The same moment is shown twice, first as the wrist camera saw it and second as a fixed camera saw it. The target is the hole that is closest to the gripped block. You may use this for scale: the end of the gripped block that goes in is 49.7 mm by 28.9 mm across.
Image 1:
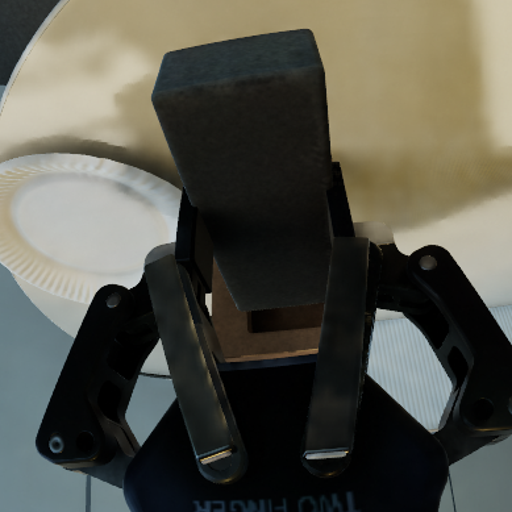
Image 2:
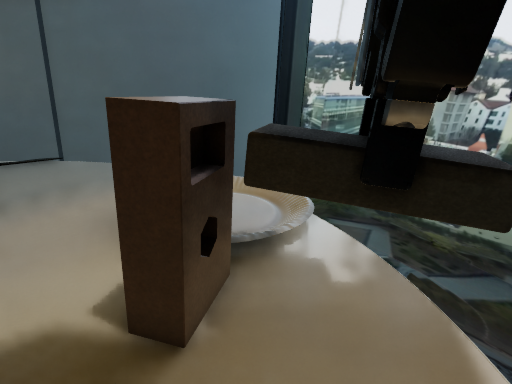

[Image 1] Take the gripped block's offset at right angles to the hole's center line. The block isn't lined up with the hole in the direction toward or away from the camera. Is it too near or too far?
Too near

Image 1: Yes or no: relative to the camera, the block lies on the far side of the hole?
No

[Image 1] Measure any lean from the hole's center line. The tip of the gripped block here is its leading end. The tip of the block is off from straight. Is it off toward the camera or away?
toward

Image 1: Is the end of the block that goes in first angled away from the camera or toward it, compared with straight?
toward

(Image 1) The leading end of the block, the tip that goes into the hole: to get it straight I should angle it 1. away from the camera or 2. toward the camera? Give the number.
1
